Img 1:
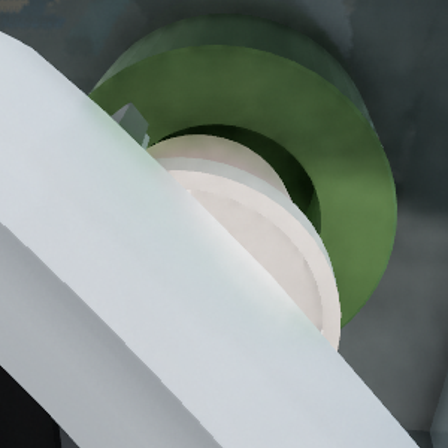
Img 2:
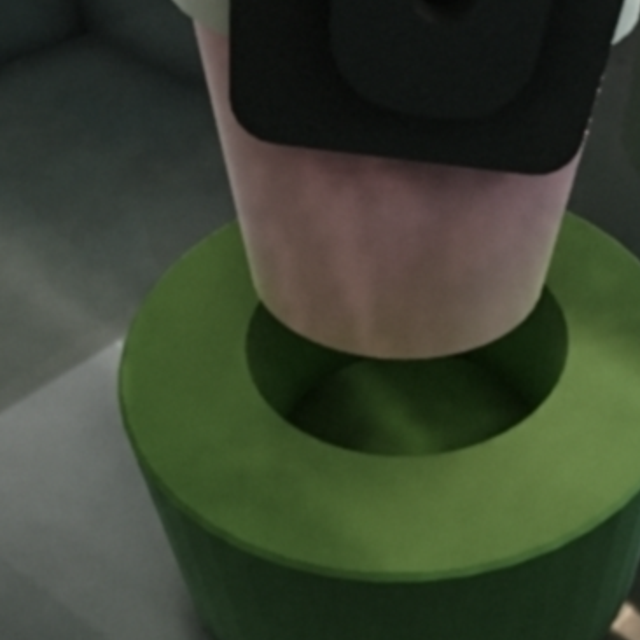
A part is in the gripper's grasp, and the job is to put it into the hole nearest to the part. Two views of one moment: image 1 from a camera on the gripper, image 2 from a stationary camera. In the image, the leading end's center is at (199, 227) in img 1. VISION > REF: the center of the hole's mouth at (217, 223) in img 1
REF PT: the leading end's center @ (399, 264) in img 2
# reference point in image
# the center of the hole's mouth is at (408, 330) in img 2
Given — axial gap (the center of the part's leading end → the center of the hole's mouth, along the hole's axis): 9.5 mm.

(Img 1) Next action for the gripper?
Swing the part's back end 5° further from the camera, pivoting on its leading end. Move the part 4.1 mm to the right and 2.6 mm further from the camera. Then push it straight in.
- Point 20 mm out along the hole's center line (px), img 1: (212, 260)
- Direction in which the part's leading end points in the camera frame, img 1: [0.08, -0.34, 0.94]
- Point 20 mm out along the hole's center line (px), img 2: (405, 226)
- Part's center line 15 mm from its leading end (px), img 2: (402, 177)
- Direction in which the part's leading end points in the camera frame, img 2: [-0.08, 0.76, 0.65]
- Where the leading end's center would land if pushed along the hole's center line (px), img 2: (401, 310)
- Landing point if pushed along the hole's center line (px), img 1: (202, 211)
